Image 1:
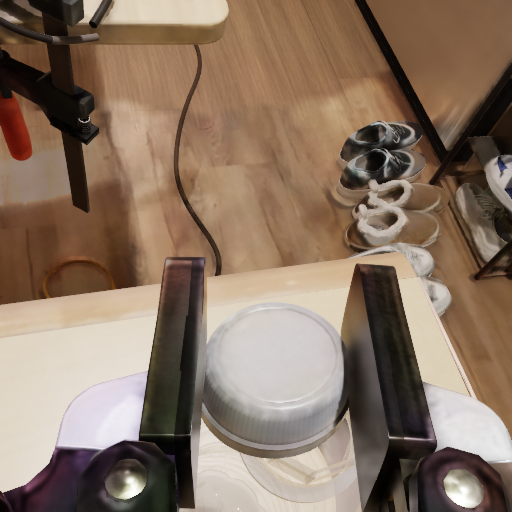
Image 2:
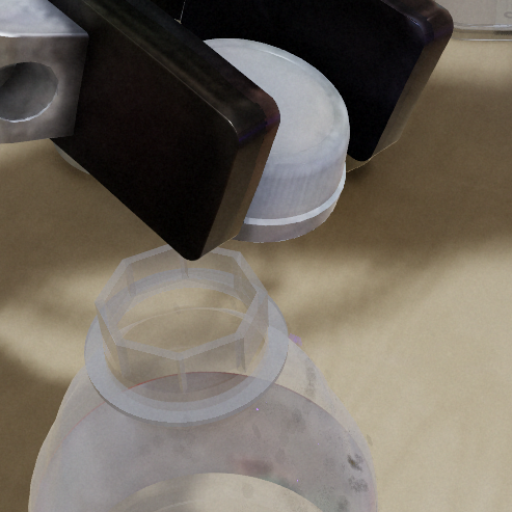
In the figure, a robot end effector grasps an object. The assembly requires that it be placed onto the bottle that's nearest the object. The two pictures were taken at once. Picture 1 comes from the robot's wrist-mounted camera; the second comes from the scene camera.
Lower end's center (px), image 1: [273, 388]
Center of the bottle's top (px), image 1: [315, 417]
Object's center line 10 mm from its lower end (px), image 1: [276, 356]
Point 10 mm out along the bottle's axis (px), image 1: [328, 403]
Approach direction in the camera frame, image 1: [-0.19, 0.53, 0.83]
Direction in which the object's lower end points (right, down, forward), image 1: [-0.05, 0.72, 0.69]
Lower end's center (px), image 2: [236, 164]
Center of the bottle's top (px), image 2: [180, 295]
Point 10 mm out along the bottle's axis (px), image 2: [174, 243]
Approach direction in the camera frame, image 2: [0.09, 0.64, 0.76]
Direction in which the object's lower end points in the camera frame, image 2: [-0.18, 0.59, 0.79]
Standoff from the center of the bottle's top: 0.015 m
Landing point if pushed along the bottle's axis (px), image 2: [240, 249]
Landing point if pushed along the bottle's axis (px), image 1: [257, 412]
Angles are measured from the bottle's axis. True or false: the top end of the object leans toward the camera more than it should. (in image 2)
True
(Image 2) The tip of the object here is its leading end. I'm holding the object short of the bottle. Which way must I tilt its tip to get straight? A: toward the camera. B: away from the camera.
A
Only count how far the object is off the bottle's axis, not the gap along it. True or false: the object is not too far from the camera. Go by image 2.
False
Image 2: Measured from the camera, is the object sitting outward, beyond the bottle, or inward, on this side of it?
Outward
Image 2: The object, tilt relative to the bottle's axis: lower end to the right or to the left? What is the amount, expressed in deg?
Left, 16°
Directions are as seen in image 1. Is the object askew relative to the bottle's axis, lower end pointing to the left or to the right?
Right
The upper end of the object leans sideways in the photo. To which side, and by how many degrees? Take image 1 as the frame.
Left, 8°
